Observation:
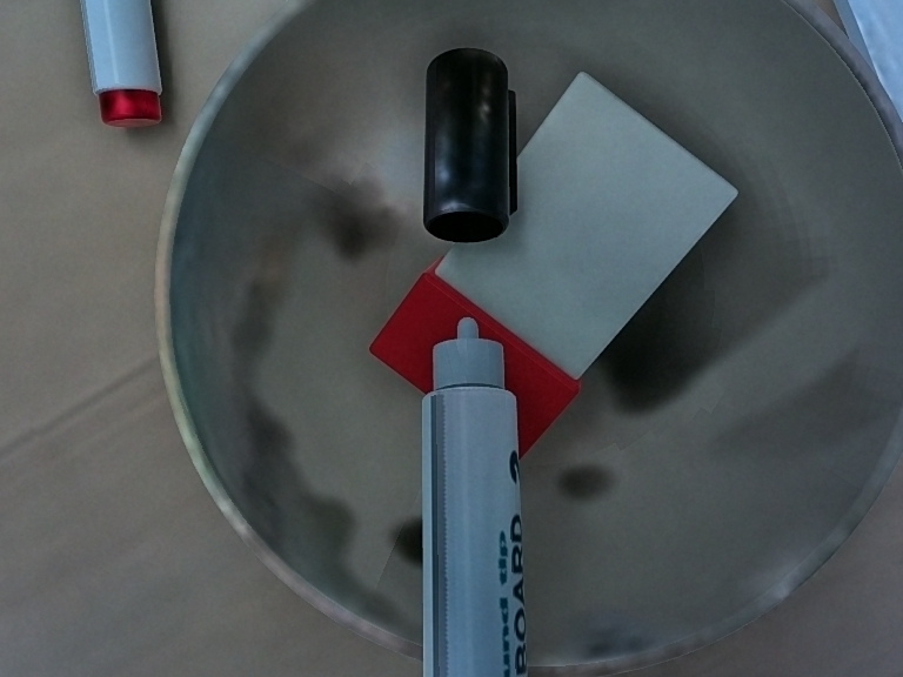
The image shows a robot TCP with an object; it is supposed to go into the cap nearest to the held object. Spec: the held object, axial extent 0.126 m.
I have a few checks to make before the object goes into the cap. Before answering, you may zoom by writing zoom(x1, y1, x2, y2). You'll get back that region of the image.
zoom(190, 160, 680, 650)
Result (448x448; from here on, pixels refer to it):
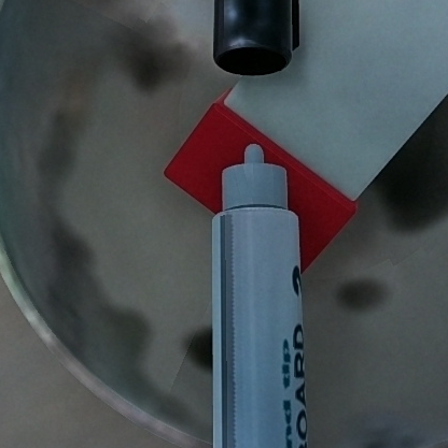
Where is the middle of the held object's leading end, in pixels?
[253, 144]
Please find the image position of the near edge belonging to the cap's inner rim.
[252, 48]
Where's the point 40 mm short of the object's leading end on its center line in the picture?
[259, 376]
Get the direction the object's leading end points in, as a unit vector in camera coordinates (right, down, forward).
[-0.02, -0.96, 0.29]
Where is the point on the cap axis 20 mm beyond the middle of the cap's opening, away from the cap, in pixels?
[252, 165]
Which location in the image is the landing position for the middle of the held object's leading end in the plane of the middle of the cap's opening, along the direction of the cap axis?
[254, 58]
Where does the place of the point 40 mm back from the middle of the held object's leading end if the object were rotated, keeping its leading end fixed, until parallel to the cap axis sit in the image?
[252, 376]
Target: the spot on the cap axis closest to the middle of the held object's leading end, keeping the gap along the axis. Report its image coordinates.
[252, 147]
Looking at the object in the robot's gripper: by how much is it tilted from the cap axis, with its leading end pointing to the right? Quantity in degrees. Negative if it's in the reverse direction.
-2
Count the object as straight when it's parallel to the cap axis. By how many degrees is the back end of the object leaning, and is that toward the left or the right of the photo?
2°, toward the right.
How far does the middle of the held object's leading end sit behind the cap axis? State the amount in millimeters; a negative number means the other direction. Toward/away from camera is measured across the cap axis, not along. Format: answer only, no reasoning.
-1.8
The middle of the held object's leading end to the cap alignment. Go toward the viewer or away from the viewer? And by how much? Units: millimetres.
away, 1.8 mm
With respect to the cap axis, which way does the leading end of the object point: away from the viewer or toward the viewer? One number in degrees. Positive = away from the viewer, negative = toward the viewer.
1
